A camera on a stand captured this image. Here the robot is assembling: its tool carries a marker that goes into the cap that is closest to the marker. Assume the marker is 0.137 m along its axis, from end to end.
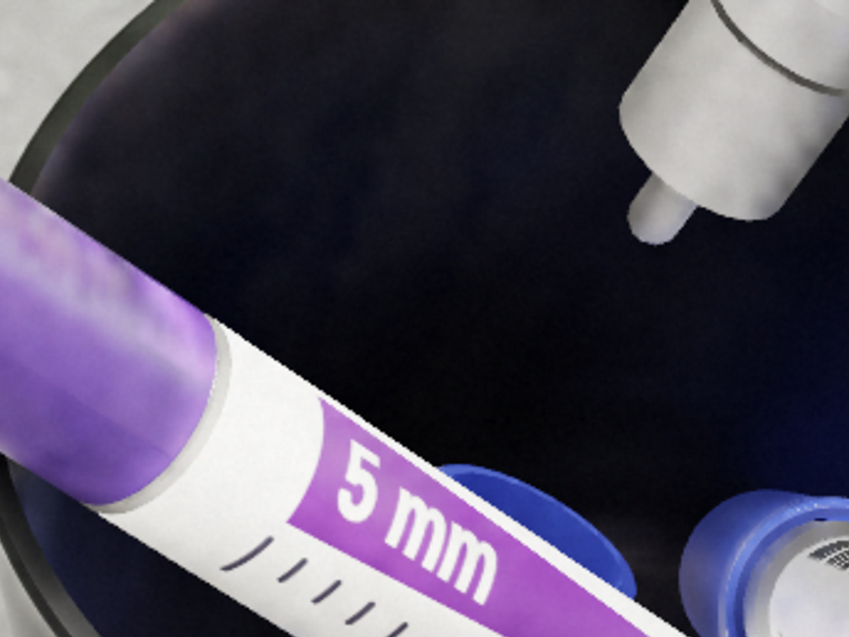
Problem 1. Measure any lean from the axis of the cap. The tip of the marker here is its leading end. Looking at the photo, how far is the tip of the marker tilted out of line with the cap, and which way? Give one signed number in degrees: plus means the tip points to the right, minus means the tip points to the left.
-4.8°

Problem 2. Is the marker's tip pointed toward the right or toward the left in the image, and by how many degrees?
Toward the left, 4.8°

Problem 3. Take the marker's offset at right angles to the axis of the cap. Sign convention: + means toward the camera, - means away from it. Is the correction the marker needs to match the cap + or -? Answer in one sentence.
The correction is -.

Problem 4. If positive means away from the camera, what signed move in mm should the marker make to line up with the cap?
+2.1 mm

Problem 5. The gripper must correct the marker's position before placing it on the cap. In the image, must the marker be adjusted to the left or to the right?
To the right

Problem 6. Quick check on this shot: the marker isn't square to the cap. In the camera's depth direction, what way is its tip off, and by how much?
Away from the camera, 11.6°

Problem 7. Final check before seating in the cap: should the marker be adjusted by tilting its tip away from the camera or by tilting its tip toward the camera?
It should be adjusted by tilting its tip 11.6° toward the camera.

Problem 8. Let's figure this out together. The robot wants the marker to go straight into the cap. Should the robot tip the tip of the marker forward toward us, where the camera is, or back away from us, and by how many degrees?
Forward toward us, 11.6 degrees.
